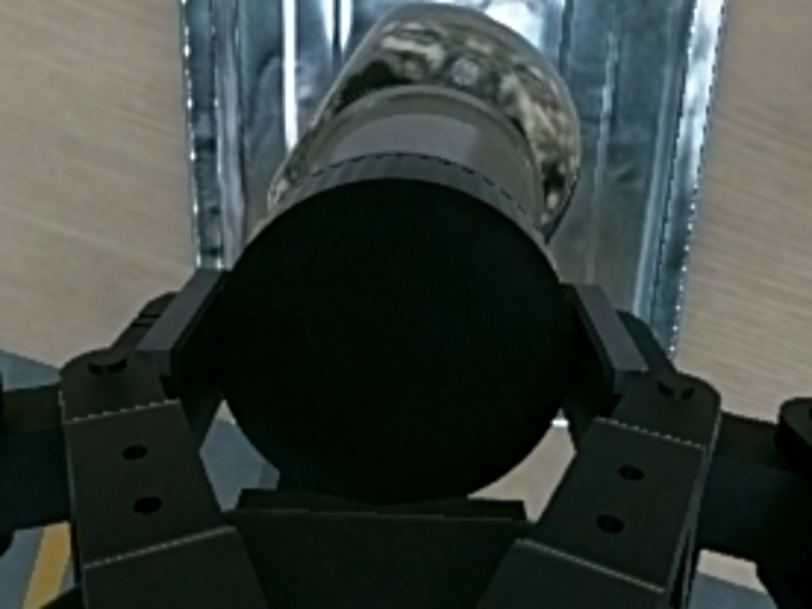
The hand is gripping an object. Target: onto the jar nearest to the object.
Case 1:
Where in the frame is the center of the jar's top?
(418, 226)
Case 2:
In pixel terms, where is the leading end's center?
(397, 307)
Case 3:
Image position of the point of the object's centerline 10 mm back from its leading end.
(396, 330)
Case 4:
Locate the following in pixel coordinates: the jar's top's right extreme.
(536, 234)
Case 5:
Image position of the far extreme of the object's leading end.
(388, 451)
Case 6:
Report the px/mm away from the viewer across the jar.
3.9
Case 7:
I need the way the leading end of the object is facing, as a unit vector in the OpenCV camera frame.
[0.01, -0.22, 0.97]
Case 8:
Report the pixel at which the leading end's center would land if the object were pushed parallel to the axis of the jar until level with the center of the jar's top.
(403, 238)
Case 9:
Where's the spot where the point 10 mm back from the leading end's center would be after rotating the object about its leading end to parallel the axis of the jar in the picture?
(395, 334)
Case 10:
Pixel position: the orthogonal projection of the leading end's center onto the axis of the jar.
(415, 293)
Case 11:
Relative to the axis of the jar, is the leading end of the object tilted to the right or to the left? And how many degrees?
Left, 1 deg
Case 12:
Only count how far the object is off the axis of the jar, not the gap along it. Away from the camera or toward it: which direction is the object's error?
Away from the camera.
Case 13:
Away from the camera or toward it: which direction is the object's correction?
Toward the camera.
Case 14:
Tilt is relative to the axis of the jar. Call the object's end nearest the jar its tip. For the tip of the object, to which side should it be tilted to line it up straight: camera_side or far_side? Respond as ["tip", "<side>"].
["tip", "camera_side"]
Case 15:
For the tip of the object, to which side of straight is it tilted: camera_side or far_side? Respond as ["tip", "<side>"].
["tip", "far_side"]
